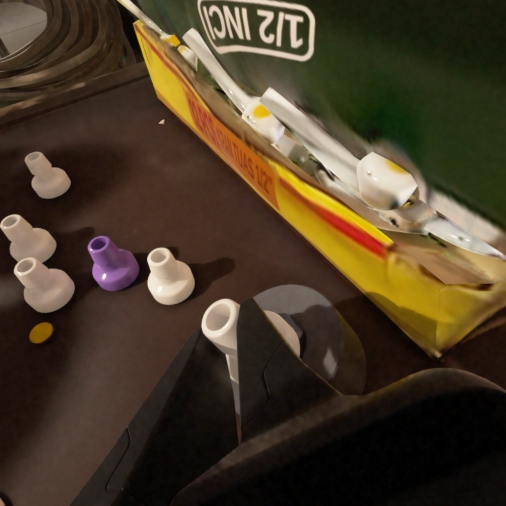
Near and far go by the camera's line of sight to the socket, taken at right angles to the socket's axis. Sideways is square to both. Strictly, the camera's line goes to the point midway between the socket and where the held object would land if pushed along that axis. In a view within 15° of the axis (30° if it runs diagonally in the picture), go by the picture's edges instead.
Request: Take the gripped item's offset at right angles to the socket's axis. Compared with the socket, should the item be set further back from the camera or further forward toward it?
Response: Further back
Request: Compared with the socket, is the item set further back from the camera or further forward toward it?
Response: Further forward
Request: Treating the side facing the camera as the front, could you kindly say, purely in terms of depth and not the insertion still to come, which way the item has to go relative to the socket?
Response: Toward the back
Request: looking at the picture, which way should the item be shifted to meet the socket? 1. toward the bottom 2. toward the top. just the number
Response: 2
